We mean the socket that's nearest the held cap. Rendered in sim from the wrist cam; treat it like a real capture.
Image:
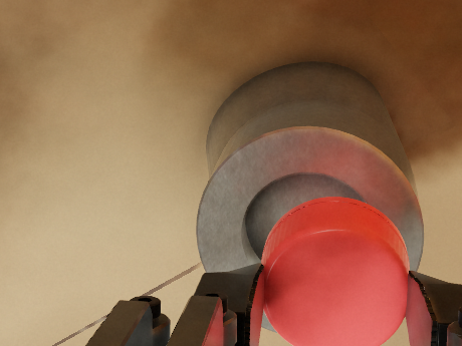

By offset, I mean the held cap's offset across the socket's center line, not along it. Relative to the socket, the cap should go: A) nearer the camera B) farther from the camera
B
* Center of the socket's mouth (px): [308, 236]

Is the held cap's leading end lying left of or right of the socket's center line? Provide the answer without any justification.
Right
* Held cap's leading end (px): [335, 263]

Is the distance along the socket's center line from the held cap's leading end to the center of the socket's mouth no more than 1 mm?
No
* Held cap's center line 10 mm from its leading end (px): [334, 281]
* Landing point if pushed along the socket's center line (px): [336, 221]

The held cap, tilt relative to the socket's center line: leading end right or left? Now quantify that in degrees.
0.8° left
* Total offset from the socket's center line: 10 mm
